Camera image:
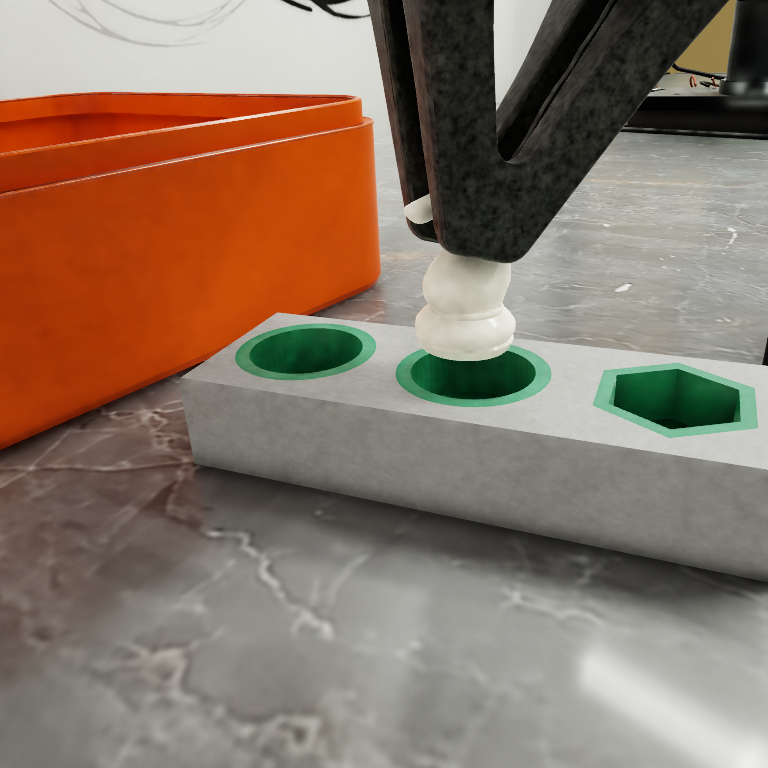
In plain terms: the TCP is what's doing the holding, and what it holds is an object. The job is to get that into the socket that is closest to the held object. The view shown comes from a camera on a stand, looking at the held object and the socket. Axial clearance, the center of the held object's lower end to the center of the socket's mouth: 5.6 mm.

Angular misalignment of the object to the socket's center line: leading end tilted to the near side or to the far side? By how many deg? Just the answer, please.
1° to the near side

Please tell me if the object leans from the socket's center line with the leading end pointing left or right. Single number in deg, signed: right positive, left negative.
-2

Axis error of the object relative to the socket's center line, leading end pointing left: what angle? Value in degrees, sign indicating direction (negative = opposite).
2

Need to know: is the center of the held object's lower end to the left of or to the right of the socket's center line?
left

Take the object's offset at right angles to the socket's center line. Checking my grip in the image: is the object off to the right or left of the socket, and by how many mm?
Left, 1.6 mm

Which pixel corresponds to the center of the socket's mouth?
(472, 370)

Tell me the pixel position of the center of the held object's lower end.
(464, 343)

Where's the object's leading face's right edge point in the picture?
(512, 345)

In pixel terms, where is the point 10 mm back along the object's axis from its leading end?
(466, 292)

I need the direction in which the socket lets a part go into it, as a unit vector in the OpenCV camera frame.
[0.05, 0.90, 0.44]

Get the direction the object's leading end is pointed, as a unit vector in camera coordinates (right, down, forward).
[0.01, 0.90, 0.43]

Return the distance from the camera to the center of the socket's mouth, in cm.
13.8 cm

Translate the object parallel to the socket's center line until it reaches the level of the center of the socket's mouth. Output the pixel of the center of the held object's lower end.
(464, 370)

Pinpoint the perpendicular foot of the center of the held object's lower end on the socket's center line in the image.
(472, 343)
